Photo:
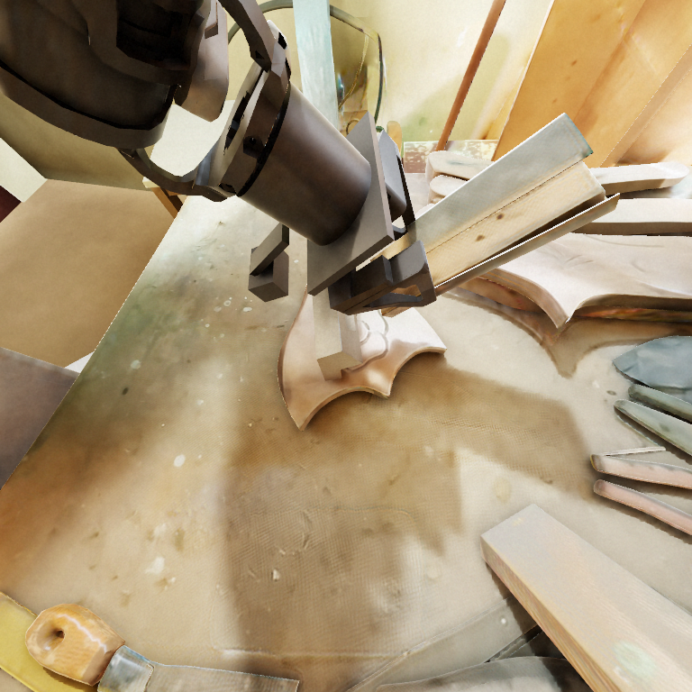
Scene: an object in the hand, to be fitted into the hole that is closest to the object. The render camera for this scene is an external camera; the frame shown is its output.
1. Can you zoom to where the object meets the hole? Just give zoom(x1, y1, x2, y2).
zoom(270, 30, 660, 420)
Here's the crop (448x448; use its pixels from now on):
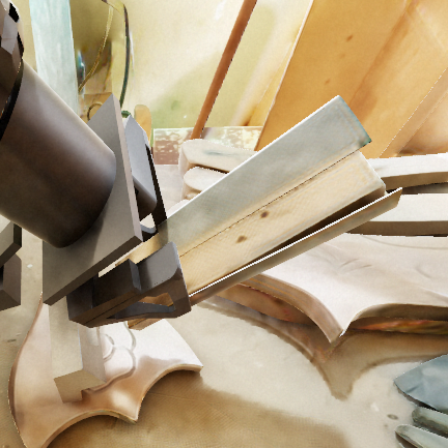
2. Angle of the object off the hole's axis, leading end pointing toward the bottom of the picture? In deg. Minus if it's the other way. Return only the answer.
9
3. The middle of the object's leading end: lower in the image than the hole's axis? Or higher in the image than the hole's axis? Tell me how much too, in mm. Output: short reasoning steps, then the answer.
Leading end at [126, 296], hole at [89, 312]
Gap along the axis ≈ 36.3 mm
Pushed straight in, it lands at [89, 312]
Its miss has a component of 0.2 px toward the top of the picture
Scale that way ≈ 1.14 px/mm
Offset = 0.2 / 1.14 = 0.2 mm
Answer: 0.2 mm higher
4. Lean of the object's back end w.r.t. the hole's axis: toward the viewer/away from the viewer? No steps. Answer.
toward
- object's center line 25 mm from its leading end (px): [152, 281]
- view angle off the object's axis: 65 degrees
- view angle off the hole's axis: 69 degrees
